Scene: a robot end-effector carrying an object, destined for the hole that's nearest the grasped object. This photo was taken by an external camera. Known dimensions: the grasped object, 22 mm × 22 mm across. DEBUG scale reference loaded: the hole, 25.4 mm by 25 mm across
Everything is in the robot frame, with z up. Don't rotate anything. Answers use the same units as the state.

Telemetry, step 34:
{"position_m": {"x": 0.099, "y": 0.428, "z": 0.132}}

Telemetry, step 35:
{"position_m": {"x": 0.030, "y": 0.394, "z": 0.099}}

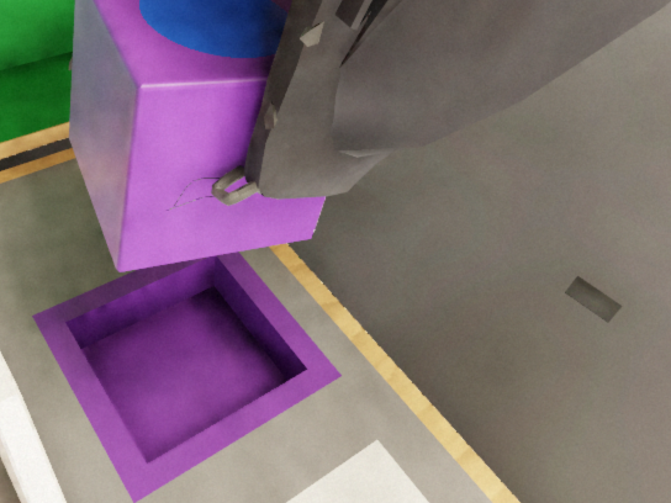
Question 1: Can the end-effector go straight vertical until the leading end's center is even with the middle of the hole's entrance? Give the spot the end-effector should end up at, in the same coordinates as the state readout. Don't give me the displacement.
{"x": 0.030, "y": 0.394, "z": 0.068}

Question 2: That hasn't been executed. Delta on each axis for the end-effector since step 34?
{"x": -0.069, "y": -0.034, "z": -0.033}
